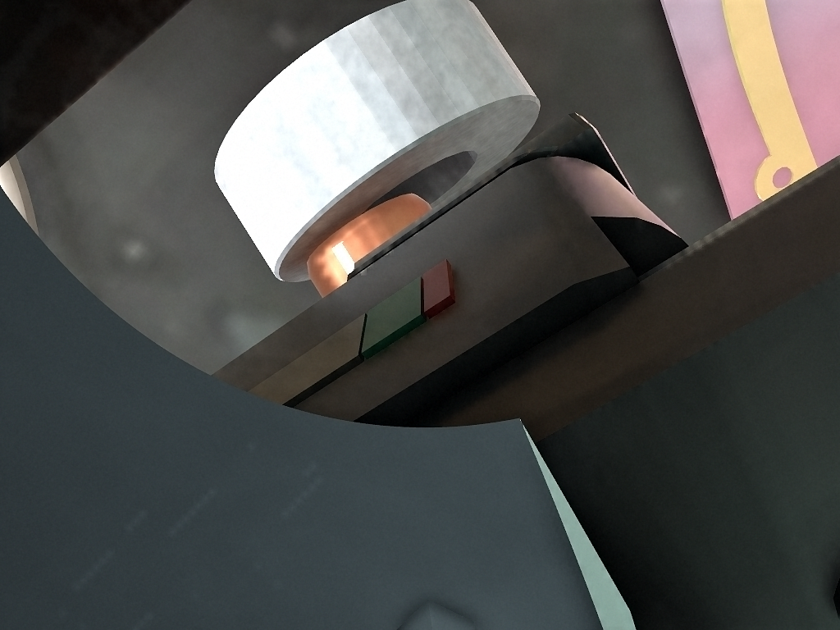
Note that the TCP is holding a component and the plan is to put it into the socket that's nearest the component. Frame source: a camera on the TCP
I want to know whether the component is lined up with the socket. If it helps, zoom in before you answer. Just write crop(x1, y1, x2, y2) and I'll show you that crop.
crop(100, 0, 550, 450)
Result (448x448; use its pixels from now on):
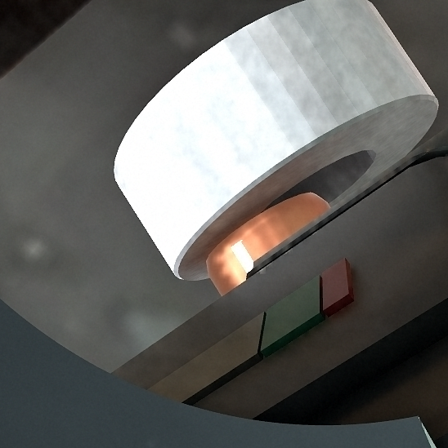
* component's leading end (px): x=261, y=229
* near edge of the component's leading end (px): x=250, y=218
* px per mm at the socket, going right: 5.2
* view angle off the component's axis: 78 degrees
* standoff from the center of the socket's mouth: 1 mm
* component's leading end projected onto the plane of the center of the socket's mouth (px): x=258, y=224
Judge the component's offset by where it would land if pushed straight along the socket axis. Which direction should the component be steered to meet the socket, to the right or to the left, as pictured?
It should be steered to the right.
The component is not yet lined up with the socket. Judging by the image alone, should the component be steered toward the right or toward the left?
Toward the right
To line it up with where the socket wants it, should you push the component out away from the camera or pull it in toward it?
Push out
